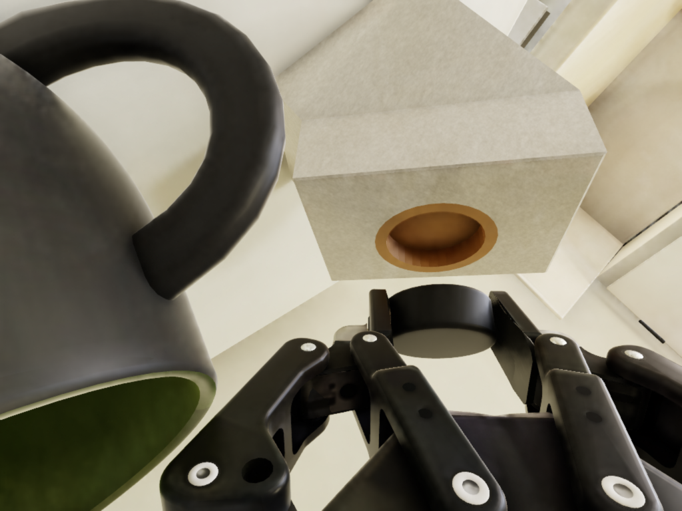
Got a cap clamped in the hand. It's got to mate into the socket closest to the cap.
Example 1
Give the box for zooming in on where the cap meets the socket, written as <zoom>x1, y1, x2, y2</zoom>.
<zoom>330, 160, 540, 370</zoom>
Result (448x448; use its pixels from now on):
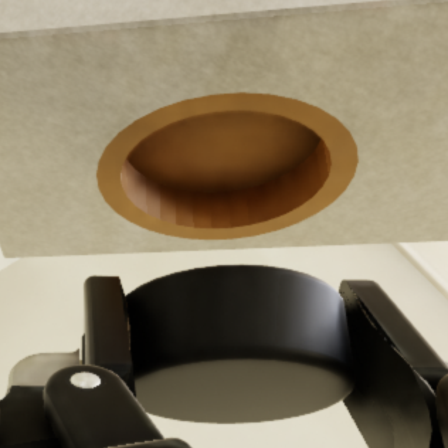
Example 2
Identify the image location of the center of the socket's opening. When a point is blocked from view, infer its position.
(223, 175)
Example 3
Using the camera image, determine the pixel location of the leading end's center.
(226, 308)
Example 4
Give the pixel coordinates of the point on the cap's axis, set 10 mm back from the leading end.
(230, 358)
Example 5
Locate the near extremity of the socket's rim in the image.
(218, 111)
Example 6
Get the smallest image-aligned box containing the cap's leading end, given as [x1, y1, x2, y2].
[115, 260, 343, 346]
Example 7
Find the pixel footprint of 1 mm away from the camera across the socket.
2.7
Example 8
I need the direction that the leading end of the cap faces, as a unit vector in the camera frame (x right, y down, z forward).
[0.04, -0.87, 0.49]
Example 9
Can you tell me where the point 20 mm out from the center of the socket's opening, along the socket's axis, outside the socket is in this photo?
(231, 257)
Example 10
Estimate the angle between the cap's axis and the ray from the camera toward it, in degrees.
68 deg
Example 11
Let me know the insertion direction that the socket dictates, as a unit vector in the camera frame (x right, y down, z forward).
[0.05, -0.84, 0.54]
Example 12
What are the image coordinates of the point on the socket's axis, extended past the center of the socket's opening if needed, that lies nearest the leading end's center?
(235, 308)
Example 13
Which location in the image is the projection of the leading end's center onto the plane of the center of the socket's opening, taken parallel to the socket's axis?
(214, 175)
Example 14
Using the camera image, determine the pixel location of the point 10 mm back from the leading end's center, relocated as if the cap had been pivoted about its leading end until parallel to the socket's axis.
(230, 356)
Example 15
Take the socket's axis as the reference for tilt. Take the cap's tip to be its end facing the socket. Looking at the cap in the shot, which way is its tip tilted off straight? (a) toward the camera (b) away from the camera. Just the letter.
a
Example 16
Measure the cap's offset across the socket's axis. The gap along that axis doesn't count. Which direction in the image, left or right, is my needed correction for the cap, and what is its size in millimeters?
Right, 2 mm
